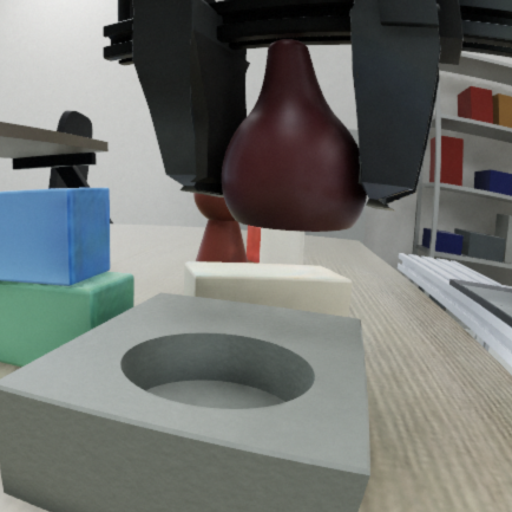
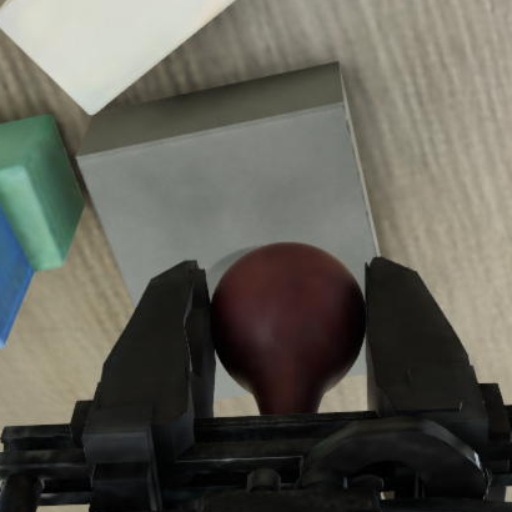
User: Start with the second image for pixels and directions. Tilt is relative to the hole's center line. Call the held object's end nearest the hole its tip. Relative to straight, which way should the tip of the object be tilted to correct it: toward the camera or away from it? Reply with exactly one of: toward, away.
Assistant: away

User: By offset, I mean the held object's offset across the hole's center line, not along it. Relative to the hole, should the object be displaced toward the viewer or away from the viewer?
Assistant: Away from the viewer

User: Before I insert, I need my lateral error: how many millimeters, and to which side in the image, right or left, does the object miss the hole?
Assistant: 4.2 mm, right

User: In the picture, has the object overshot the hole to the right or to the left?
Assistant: It has overshot to the right.
